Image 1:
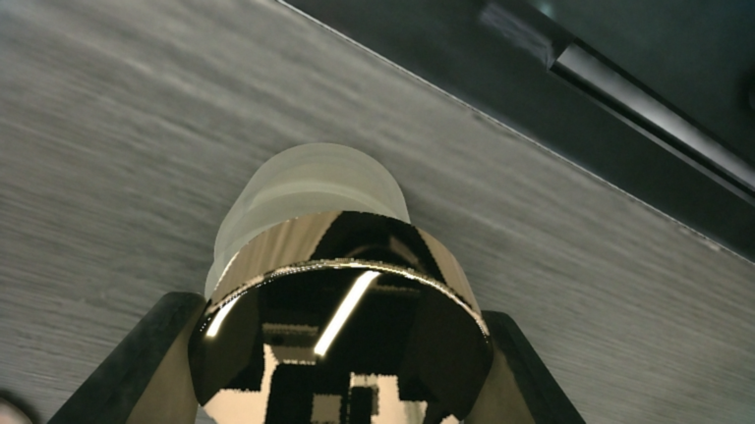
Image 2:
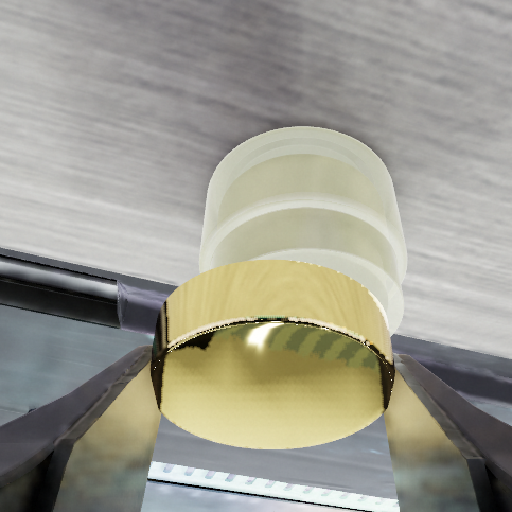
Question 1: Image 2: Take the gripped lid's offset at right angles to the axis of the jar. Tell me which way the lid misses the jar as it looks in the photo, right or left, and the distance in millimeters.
Left, 8 millimeters
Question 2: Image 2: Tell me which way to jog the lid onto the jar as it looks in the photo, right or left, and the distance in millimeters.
Right, 8 millimeters
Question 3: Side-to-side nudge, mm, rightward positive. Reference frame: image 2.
8 mm
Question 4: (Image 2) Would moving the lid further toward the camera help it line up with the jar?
Yes
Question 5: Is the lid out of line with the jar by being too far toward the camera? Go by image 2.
No
